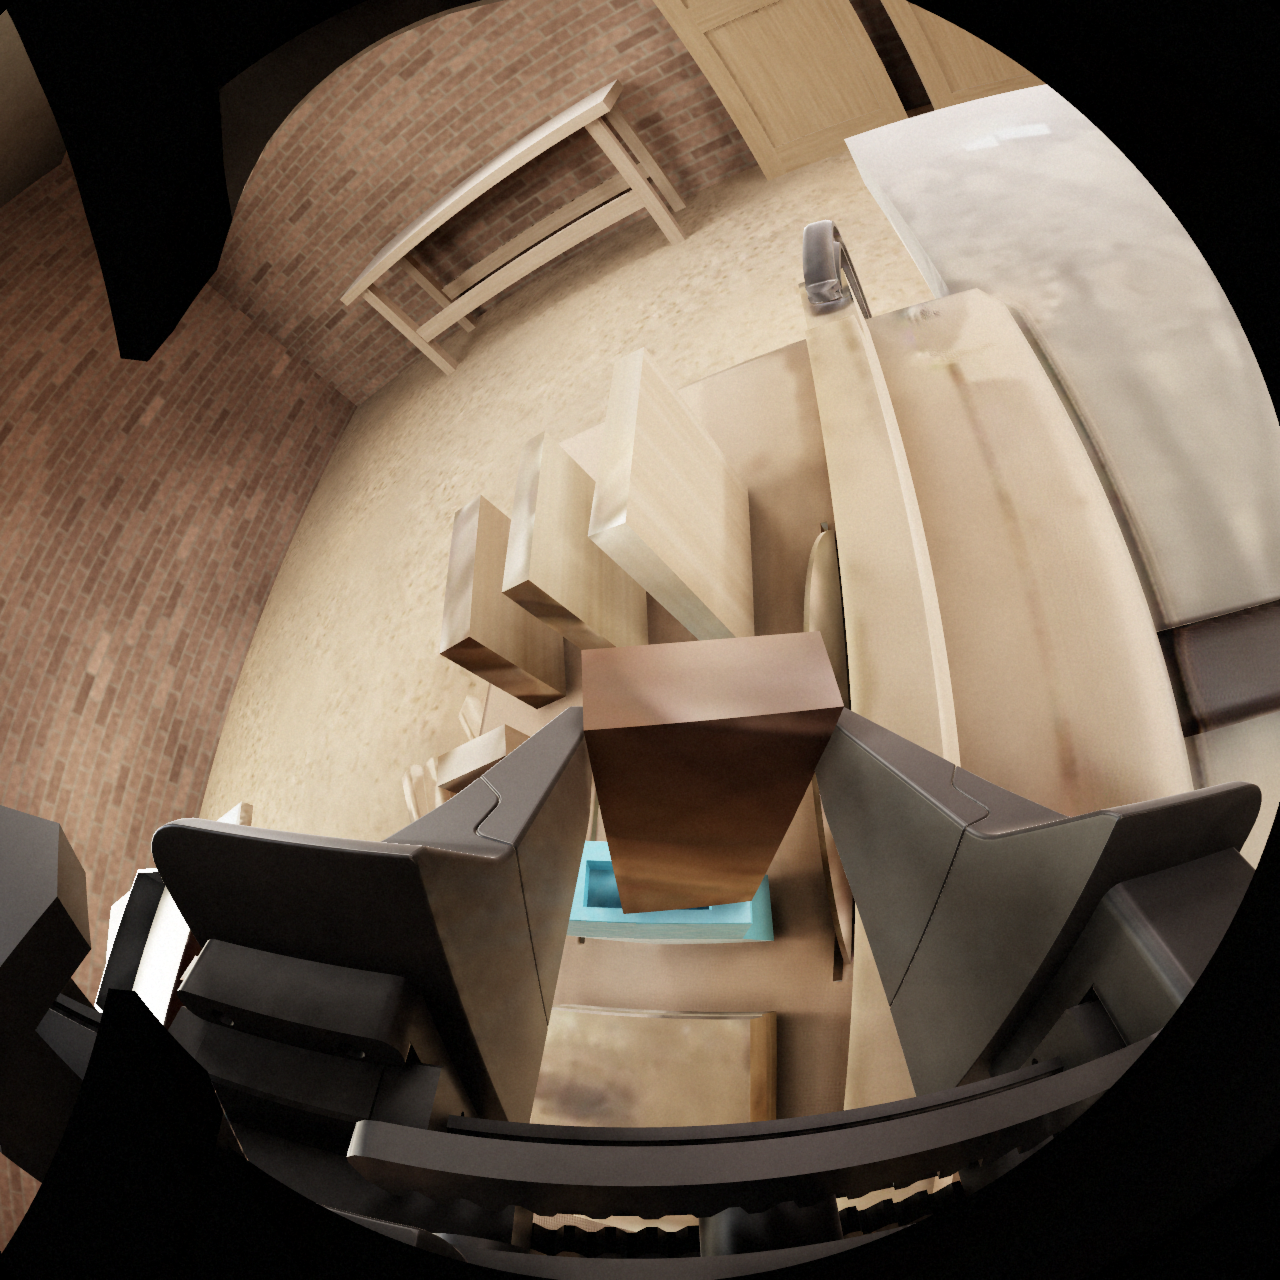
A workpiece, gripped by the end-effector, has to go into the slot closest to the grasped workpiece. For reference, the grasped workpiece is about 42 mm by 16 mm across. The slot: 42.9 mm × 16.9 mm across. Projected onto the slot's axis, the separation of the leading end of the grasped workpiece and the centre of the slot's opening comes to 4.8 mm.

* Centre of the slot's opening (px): (647, 885)
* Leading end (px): (685, 885)
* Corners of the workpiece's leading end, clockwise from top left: (620, 868), (744, 856), (751, 900), (623, 914)
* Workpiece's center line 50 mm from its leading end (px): (692, 831)
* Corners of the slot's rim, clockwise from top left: (586, 860), (711, 862), (711, 909), (583, 906)
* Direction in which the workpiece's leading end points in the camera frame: [0.03, 0.63, 0.77]
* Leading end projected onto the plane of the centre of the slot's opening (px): (684, 889)

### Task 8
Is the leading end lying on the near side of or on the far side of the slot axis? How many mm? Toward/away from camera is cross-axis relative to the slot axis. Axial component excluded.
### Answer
Near side, 1.0 mm

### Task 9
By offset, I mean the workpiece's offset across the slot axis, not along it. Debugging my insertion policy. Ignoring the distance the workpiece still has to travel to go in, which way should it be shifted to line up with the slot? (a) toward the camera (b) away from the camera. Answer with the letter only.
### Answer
b

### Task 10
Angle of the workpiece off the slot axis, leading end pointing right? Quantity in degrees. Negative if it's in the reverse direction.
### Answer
0

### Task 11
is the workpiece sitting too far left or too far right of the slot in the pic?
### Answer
too far right

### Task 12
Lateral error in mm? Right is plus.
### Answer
12.5 mm

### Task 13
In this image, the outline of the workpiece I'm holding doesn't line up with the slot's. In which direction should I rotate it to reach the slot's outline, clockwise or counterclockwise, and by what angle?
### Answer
Clockwise, 6°.

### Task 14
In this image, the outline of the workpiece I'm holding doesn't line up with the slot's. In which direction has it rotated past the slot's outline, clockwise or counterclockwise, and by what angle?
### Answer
Counterclockwise, 6°.

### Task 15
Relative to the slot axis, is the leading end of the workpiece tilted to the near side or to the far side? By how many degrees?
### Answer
Near side, 1°

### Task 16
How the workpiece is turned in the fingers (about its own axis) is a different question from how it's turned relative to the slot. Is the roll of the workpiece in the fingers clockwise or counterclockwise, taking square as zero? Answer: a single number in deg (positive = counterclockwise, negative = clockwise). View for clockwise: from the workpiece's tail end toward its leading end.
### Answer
4

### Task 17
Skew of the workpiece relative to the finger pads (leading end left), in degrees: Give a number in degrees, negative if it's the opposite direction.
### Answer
-2
